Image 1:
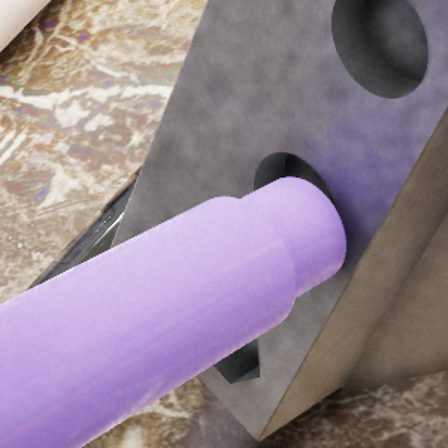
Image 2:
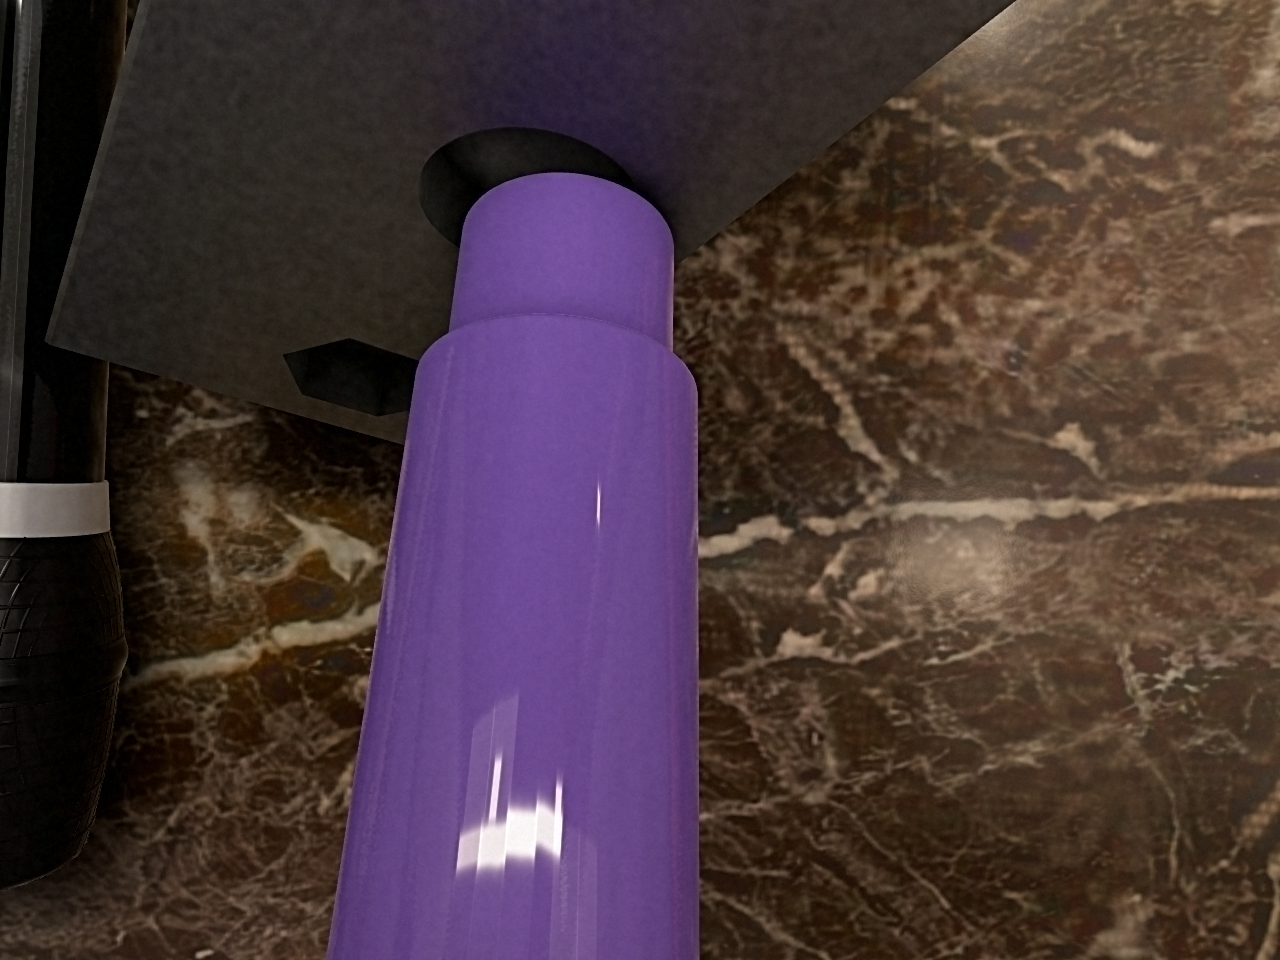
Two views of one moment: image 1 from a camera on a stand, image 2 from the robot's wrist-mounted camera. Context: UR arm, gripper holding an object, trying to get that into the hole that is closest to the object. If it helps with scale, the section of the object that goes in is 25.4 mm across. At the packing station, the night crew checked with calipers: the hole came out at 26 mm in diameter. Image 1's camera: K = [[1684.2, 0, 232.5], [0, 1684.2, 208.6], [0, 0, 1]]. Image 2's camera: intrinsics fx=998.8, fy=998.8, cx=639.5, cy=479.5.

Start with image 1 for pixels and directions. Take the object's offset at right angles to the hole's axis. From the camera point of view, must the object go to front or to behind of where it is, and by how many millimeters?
To behind, 1.6 mm
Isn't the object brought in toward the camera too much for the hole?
Yes
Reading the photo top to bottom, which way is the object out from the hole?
Toward the bottom
